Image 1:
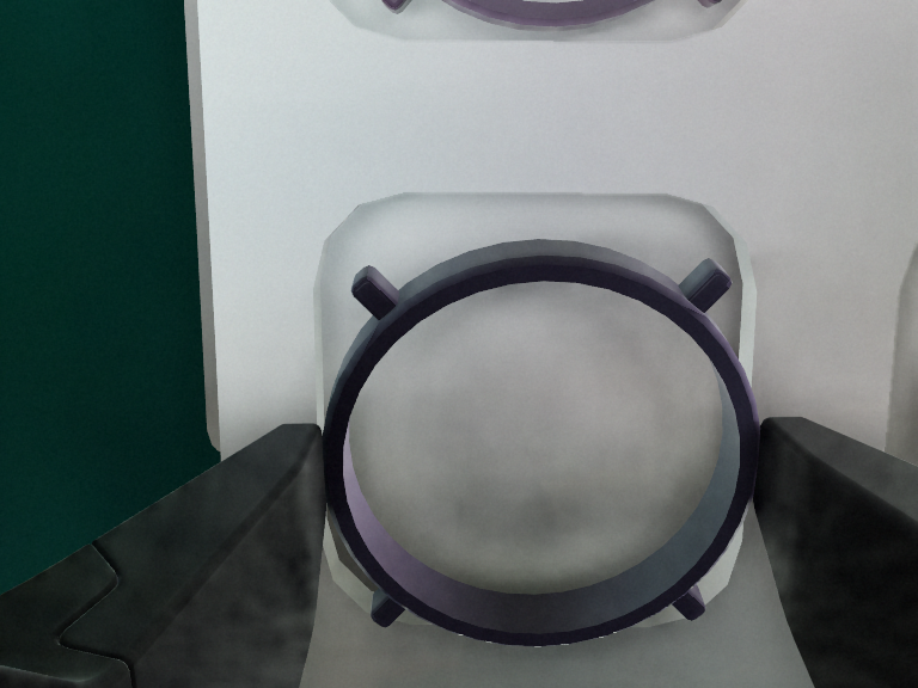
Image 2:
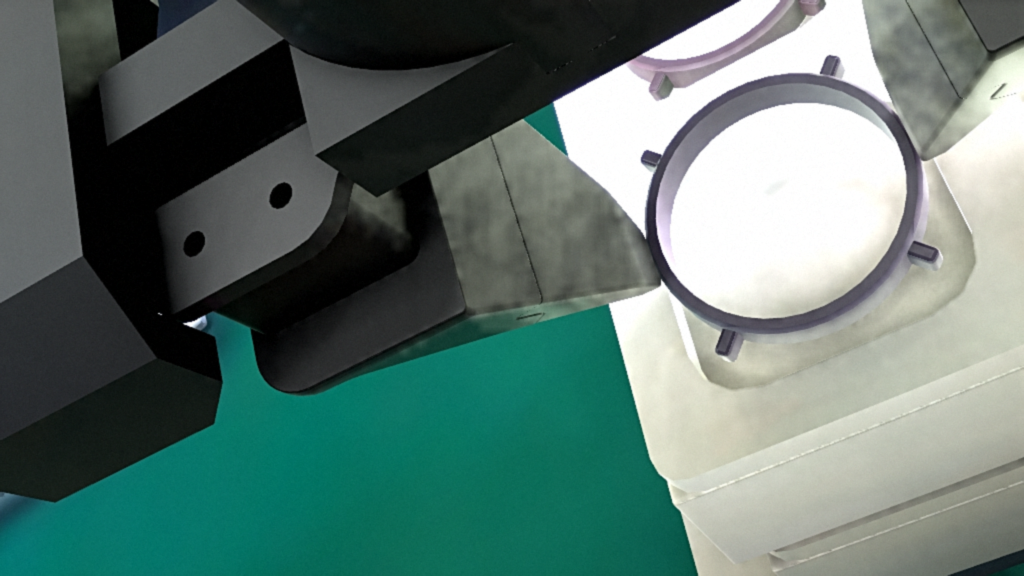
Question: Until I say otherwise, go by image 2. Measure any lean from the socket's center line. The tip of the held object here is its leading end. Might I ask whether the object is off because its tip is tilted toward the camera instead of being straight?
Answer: No

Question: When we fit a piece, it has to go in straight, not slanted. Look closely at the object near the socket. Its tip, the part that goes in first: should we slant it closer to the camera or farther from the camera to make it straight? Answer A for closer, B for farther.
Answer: A

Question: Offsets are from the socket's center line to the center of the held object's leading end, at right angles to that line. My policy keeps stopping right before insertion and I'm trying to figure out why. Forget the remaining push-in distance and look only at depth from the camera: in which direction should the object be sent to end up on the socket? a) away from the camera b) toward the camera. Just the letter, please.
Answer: a

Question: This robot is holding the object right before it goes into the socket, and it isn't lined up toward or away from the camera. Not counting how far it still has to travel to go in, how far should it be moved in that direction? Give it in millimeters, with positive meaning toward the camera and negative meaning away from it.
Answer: -1 mm
